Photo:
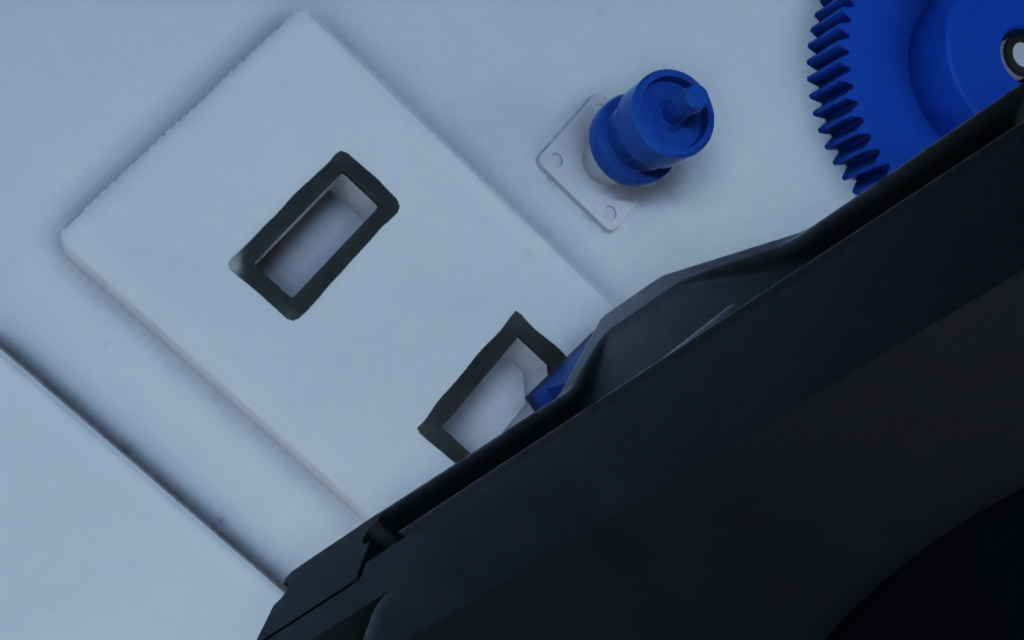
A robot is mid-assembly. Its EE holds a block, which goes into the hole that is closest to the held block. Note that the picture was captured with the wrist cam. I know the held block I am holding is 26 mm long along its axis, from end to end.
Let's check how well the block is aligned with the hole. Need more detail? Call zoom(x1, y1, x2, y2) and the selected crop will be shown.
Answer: zoom(360, 200, 690, 530)
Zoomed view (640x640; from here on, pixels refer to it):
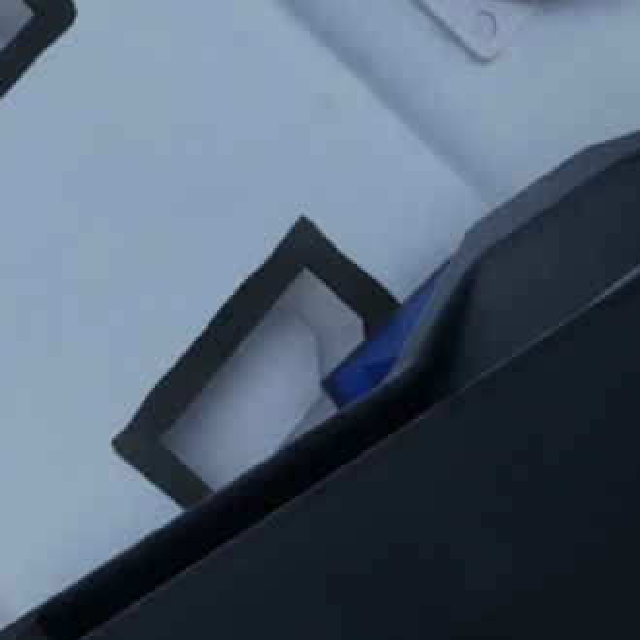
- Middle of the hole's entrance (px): (280, 395)
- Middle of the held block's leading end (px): (417, 357)
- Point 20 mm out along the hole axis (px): (376, 370)
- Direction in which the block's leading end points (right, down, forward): [-0.52, 0.16, 0.84]
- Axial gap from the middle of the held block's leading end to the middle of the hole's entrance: 4.3 mm
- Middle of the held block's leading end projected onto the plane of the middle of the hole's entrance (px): (396, 362)
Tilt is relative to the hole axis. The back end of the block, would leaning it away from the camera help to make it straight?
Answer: No
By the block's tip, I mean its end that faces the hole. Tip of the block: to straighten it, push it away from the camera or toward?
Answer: Away
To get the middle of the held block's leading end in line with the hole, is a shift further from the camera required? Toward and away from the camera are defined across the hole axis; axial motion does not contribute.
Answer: No
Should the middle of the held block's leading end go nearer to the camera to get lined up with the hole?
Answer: Yes
